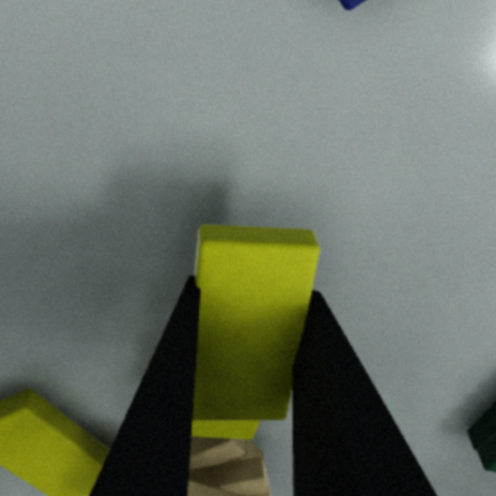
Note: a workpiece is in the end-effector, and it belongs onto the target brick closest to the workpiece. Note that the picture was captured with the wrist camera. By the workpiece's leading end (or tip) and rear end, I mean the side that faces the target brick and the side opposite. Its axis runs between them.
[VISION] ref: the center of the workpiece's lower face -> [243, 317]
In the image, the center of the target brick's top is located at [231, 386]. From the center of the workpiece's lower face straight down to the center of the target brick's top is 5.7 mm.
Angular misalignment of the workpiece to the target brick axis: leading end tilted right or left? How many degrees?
2° left
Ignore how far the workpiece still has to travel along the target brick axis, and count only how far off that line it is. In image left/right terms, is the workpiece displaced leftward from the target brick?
No
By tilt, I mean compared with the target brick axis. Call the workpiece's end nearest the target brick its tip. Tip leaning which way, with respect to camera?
Away from the camera.
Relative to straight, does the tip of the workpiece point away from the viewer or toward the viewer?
away
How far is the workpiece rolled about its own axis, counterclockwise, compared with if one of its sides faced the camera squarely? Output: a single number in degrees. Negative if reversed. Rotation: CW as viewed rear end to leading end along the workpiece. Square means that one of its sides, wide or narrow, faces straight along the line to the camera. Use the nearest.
-15
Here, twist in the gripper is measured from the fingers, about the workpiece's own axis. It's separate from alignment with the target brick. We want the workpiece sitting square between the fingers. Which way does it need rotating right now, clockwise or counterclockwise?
It needs rotating clockwise, by 6°.
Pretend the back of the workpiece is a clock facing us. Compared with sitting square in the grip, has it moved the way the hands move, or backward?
It has moved backward, 6°.
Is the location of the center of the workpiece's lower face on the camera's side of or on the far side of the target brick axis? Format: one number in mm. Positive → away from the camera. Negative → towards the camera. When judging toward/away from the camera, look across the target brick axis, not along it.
-29.0
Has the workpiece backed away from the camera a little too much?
No
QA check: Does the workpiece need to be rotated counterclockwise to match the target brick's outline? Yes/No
No
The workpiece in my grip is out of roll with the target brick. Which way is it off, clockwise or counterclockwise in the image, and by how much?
Counterclockwise, by 7°.
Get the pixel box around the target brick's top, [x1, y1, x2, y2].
[167, 319, 304, 441]
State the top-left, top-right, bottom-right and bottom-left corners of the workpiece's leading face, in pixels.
[198, 221], [314, 227], [281, 397], [180, 397]
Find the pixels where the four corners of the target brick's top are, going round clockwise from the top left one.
[204, 319], [304, 329], [253, 441], [167, 436]
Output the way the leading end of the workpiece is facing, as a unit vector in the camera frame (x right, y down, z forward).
[-0.13, -0.49, 0.86]
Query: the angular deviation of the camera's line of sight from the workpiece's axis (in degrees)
39
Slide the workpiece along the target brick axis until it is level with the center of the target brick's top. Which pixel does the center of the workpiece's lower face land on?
[241, 296]
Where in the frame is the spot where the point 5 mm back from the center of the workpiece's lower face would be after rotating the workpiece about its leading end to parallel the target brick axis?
[245, 337]
